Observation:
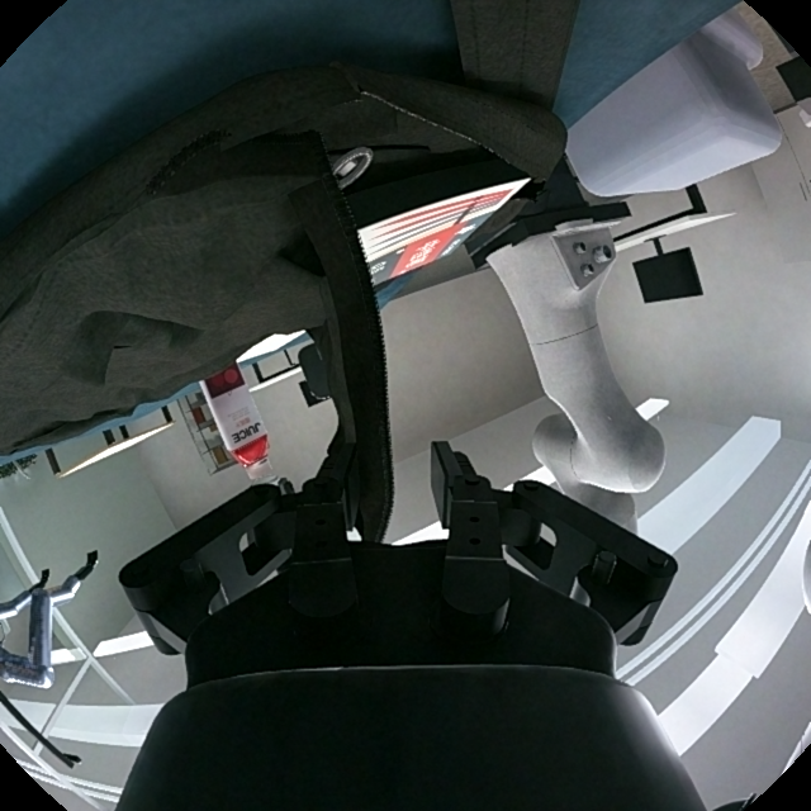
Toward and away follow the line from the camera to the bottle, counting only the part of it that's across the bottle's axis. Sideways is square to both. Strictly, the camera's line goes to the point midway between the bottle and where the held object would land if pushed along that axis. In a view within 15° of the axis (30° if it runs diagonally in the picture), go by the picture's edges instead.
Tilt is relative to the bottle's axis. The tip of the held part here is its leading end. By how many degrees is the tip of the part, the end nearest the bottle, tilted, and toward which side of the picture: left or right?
6° to the right

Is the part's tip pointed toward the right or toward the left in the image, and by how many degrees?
Toward the right, 6°

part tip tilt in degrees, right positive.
6
